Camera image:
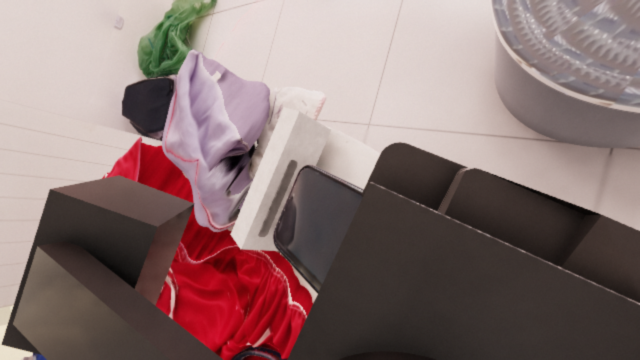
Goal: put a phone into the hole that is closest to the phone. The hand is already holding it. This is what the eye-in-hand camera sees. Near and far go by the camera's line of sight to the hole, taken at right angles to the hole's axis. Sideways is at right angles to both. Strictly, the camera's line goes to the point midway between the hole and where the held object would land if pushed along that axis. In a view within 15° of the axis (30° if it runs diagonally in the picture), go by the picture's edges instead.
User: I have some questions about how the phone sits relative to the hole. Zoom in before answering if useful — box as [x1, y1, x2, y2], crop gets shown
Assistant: [230, 110, 400, 280]
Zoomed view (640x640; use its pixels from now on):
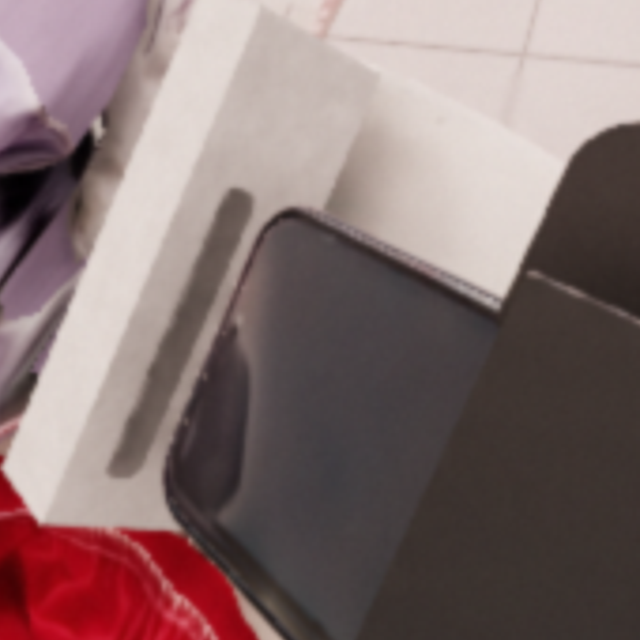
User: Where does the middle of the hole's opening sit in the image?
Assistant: [181, 336]
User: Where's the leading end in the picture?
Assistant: [219, 345]
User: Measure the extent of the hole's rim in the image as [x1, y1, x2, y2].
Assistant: [102, 184, 259, 480]
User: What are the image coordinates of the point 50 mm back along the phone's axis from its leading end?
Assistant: [343, 440]
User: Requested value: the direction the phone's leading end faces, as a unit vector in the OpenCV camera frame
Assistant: [-0.61, -0.33, 0.71]
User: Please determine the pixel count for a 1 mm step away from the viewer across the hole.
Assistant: 3.0
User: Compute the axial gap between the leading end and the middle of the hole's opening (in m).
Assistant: 0.017 m
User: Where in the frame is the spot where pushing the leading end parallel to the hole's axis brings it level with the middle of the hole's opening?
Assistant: [186, 319]
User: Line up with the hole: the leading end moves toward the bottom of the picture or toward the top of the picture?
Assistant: down
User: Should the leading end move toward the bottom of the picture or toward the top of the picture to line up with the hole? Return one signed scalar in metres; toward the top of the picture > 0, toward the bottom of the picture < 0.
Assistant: -0.004
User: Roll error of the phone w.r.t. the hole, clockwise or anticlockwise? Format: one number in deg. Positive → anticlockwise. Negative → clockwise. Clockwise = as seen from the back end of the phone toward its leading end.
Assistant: 0.8
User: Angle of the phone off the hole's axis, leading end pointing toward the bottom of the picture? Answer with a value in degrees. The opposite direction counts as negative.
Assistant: 0.6
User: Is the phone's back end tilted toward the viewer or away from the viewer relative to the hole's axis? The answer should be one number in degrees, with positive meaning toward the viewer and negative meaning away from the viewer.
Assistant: -0.4
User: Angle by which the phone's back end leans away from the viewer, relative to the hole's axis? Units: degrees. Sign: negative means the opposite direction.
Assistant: 0.4
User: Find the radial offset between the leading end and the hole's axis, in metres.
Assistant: 0.005 m
